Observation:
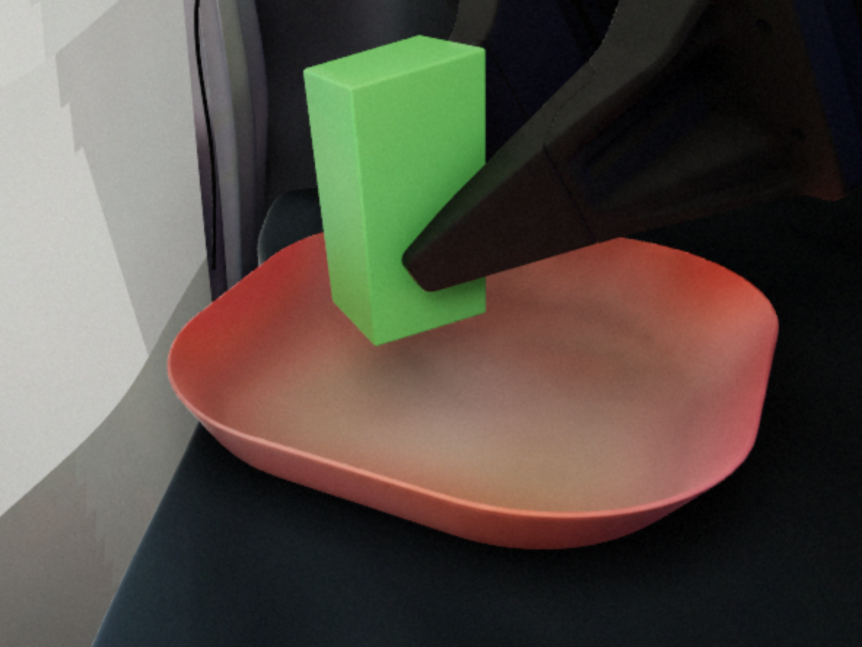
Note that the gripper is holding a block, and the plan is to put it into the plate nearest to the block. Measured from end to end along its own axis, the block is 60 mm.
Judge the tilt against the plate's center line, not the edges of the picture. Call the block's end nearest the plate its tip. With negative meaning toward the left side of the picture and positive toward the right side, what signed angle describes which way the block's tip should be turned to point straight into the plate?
-5°
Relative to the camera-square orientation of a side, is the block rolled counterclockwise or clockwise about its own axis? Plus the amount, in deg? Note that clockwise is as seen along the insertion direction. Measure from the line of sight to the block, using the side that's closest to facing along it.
Counterclockwise, 23°
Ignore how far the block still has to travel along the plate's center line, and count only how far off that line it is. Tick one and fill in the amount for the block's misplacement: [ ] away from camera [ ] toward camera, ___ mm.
Toward camera, 4.6 mm
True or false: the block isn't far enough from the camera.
True
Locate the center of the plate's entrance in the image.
[452, 321]
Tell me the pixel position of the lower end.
[405, 307]
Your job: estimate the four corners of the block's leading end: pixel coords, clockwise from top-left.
[331, 302], [431, 271], [487, 313], [375, 348]
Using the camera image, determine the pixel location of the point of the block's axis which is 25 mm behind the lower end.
[398, 214]
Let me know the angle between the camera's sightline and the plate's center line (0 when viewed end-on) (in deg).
62°
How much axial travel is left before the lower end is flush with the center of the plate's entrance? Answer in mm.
6.3 mm
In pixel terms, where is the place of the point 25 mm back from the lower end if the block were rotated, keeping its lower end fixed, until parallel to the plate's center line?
[409, 213]
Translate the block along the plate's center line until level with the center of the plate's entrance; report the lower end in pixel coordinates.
[404, 329]
